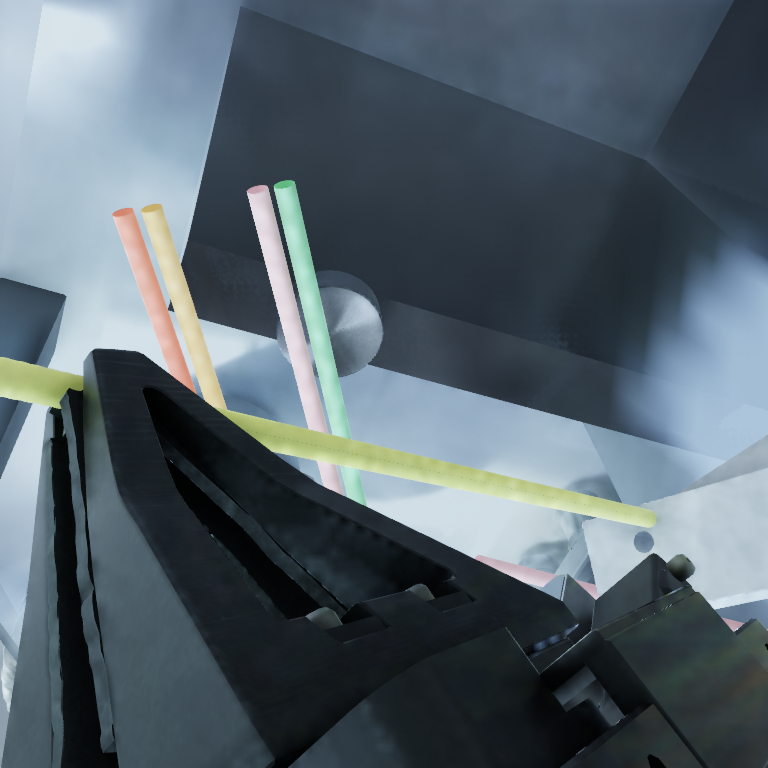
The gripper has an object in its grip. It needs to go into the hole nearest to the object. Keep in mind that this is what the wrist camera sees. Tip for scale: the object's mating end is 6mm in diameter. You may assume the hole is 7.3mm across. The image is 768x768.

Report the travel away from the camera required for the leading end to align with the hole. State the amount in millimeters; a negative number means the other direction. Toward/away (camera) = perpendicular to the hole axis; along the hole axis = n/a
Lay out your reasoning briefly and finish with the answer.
Leading end at (648, 518), hole at (643, 542)
Gap along the axis ≈ 4.4 mm
Pushed straight in, it lands at (653, 519)
Its miss has a component of 7.4 px towards the camera
Scale that way ≈ 2.85 px/mm
Offset = 7.4 / 2.85 = 2.6 mm
So: 2.6

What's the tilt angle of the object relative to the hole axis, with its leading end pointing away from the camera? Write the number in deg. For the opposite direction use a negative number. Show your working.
If it were straight, the object would be seen about 25° from end-on
It's seen about 26° from end-on
Its back end leans 26 - 25 = 1° away from the camera, so its leading end points towards the camera
So: -1

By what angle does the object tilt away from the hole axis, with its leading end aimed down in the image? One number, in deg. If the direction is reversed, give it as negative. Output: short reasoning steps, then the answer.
Leading end at (648, 518)
50 mm back along its center line: (570, 501)
If it were straight, that would be at (571, 504)
The difference has a component of 2.8 px up in the image
At about 3.49 px/mm, that's 2.8 / 3.49 = 0.8 mm
Its back end leans asin(0.8 / 50) = 1° that way, so its leading end points down in the image
So: 1

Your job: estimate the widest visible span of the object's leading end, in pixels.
18 px

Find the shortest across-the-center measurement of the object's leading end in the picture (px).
17 px

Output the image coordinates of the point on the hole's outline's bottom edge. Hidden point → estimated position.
(642, 553)

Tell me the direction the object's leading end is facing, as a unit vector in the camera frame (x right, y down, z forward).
[0.67, 0.21, 0.71]
